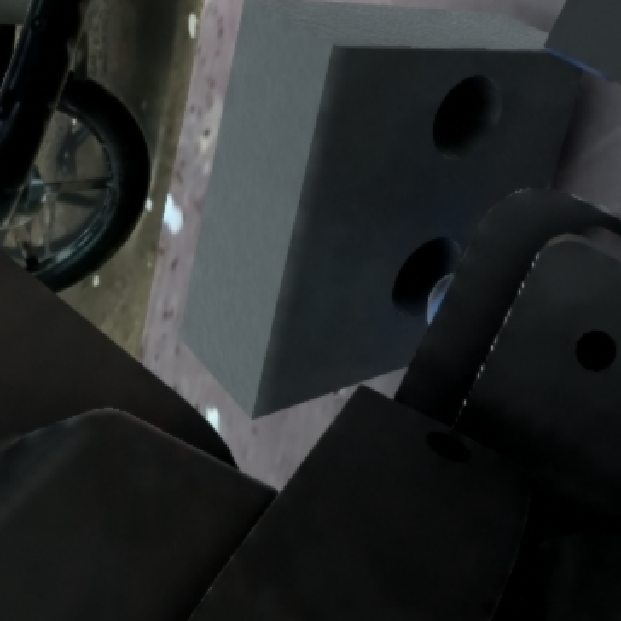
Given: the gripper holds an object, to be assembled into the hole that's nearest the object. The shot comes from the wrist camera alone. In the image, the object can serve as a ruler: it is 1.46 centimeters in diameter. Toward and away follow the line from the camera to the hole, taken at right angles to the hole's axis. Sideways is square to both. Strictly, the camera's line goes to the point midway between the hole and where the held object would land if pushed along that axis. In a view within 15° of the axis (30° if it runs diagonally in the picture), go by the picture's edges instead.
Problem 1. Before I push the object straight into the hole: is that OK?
No. Swing the object's tail end 5° toward the viewer, pivoting on its leading end. Then guide it straight in.
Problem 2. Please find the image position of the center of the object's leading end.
[442, 291]
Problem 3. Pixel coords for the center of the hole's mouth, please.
[428, 277]
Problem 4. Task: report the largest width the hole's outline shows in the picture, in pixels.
91
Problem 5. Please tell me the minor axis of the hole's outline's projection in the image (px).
53
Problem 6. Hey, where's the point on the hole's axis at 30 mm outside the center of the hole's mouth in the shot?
[528, 353]
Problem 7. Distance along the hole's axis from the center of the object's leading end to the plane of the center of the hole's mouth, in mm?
5.2 mm
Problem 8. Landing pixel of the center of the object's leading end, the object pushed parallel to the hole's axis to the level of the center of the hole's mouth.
[426, 279]
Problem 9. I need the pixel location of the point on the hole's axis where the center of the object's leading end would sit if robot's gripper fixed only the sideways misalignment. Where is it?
[443, 288]
